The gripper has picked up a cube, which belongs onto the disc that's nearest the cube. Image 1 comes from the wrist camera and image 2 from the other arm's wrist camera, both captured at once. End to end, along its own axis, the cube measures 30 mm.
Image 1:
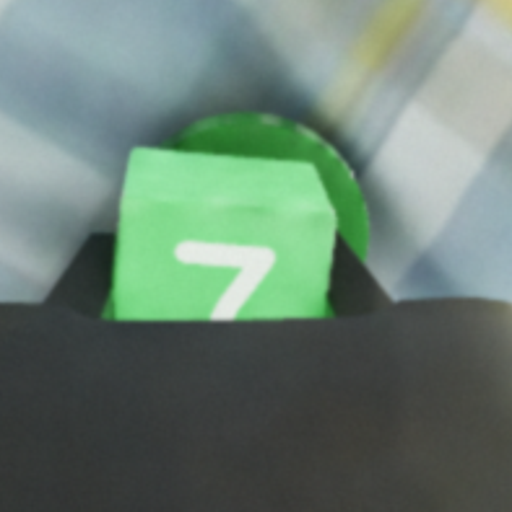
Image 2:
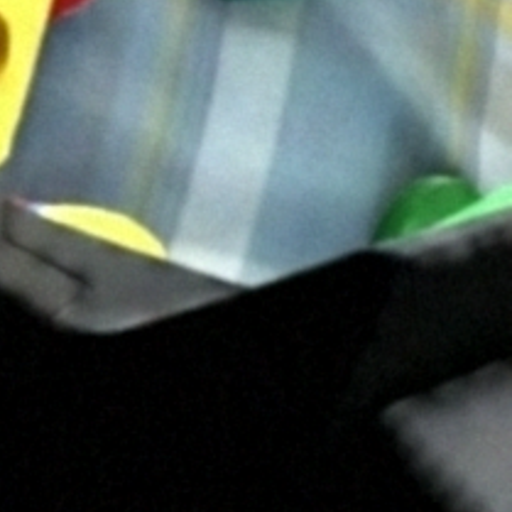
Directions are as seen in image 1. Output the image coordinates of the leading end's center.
(214, 240)
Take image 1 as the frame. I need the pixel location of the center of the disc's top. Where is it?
(246, 241)
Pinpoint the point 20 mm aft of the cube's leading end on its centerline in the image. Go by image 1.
(218, 282)
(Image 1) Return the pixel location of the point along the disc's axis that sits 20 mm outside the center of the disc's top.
(253, 288)
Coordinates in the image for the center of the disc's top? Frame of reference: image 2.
(443, 290)
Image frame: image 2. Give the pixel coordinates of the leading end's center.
(471, 284)
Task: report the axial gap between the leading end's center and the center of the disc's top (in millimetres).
12
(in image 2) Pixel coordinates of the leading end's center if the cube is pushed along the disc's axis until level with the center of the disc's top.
(425, 277)
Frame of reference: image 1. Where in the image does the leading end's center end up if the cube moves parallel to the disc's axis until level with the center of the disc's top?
(213, 213)
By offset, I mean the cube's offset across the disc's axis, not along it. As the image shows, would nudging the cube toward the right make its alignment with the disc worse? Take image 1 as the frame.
No
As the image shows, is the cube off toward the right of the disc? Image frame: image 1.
No
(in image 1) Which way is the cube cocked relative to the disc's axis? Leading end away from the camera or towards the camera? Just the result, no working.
Away
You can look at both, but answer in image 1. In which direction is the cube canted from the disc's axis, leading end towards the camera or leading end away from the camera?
Away
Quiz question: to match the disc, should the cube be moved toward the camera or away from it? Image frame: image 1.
Away from it
